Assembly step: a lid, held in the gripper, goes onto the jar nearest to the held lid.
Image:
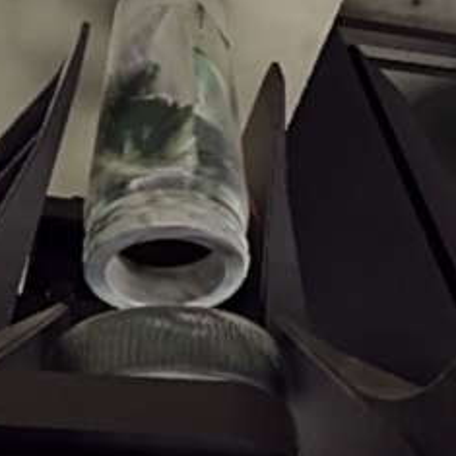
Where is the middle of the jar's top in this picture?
(165, 274)
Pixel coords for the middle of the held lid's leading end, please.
(165, 361)
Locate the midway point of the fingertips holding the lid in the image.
(165, 325)
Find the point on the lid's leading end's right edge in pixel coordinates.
(281, 360)
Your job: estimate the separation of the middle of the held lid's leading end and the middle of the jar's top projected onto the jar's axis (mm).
23.2
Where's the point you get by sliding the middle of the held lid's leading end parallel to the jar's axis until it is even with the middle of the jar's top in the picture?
(167, 255)
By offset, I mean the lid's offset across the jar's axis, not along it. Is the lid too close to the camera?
Yes.
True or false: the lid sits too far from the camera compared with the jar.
False
